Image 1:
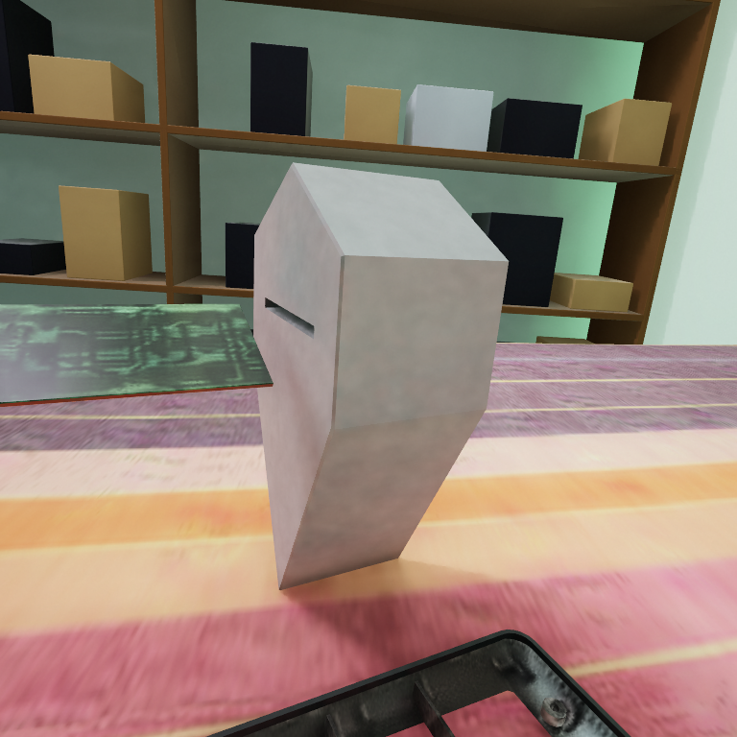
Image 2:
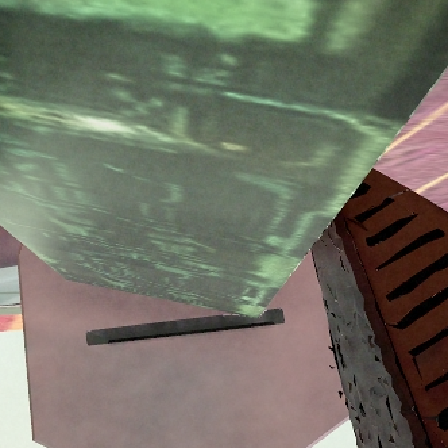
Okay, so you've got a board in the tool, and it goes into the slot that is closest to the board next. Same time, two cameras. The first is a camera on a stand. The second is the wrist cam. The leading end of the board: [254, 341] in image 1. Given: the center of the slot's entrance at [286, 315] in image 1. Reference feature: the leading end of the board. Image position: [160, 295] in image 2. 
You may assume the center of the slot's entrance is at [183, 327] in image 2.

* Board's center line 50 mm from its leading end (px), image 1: [38, 349]
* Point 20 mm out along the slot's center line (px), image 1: [214, 317]
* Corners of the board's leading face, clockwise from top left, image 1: [239, 303], [274, 383], [273, 387], [239, 307]
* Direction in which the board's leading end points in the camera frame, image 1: [0.90, -0.06, 0.44]
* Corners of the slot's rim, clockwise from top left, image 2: [85, 330], [282, 307], [285, 323], [87, 346]
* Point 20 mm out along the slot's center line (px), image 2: [178, 319]
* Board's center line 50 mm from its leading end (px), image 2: [144, 259]
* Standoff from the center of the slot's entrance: 10 mm
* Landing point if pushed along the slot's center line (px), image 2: [164, 300]
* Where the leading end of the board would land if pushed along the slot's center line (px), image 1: [289, 339]

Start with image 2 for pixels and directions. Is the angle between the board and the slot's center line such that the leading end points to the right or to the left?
Left

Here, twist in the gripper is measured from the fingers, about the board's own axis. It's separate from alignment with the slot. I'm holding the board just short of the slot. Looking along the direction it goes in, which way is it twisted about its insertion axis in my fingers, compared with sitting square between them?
Clockwise

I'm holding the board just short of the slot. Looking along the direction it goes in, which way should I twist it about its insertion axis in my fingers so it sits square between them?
Counterclockwise

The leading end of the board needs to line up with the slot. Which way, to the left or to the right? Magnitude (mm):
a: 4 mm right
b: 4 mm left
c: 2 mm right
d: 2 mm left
a

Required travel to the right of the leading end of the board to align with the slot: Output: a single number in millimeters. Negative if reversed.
4

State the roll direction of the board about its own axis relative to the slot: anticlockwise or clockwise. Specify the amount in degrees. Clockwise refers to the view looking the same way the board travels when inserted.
Clockwise, 18.1 degrees

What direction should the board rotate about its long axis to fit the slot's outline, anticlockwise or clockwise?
Anticlockwise

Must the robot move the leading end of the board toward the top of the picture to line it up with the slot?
No

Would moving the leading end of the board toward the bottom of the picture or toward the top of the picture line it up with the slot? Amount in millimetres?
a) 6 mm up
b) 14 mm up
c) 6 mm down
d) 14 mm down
c

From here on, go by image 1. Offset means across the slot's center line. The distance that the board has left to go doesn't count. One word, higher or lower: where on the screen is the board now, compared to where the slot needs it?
lower

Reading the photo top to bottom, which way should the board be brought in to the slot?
Toward the top
